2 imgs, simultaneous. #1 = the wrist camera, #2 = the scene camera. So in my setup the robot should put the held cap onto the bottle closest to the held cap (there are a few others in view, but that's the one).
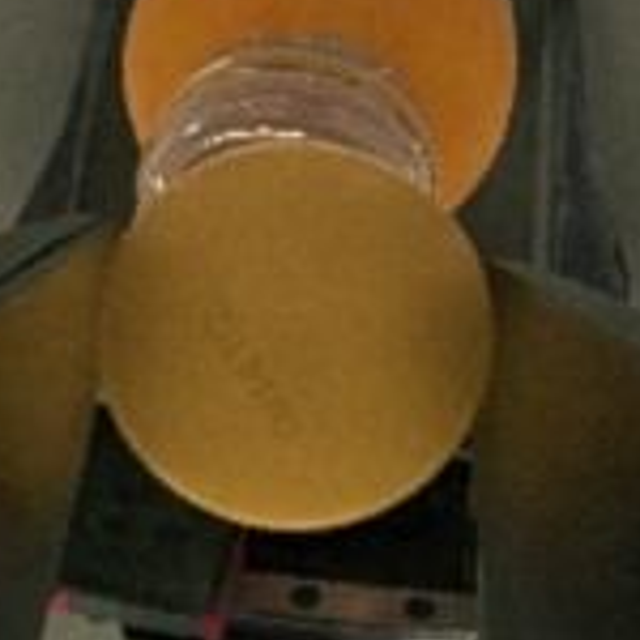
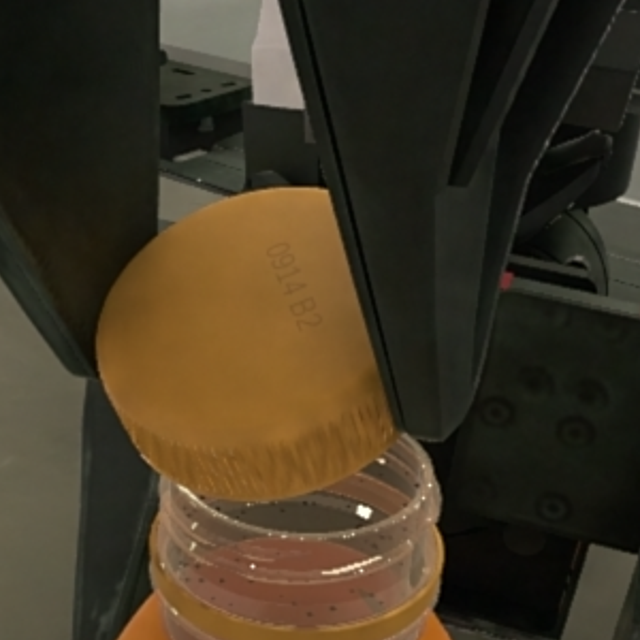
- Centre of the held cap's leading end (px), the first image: (292, 323)
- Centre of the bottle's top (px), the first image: (274, 254)
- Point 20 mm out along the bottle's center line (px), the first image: (248, 360)
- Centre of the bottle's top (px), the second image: (301, 463)
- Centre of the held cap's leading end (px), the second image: (277, 365)
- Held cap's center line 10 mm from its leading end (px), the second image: (256, 312)
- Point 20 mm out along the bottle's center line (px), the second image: (310, 322)
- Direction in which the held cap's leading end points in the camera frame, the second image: [0.26, 0.56, 0.79]
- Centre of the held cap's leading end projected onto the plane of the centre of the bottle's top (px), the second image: (272, 458)
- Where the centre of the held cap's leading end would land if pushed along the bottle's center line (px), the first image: (305, 255)

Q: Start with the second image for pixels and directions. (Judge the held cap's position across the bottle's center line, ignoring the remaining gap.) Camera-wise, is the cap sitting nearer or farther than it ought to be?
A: farther

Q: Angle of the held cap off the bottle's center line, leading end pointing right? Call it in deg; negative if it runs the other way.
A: 15.4

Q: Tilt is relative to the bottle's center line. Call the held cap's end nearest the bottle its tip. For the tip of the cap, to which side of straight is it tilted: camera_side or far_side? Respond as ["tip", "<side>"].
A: ["tip", "far_side"]

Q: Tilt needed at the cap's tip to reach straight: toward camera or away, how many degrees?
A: Toward, 23.7°

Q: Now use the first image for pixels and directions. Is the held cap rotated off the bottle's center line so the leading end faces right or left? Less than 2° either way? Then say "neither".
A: Left

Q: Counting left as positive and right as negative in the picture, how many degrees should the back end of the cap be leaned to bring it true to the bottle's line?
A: 3.5°
